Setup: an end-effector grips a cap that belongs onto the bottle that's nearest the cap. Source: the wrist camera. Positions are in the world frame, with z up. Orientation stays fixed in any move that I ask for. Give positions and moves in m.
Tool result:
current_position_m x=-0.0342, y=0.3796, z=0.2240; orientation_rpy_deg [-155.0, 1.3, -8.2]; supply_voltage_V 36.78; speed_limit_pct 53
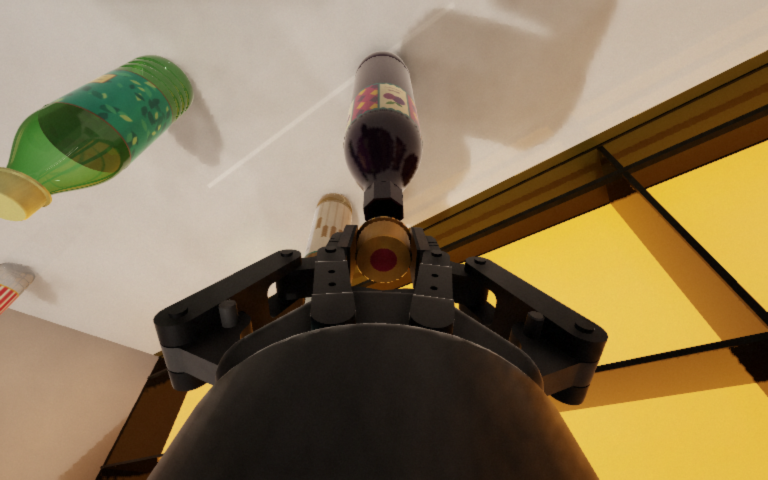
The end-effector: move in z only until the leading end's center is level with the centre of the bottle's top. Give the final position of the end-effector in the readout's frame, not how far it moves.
x=-0.0342, y=0.3796, z=0.2031
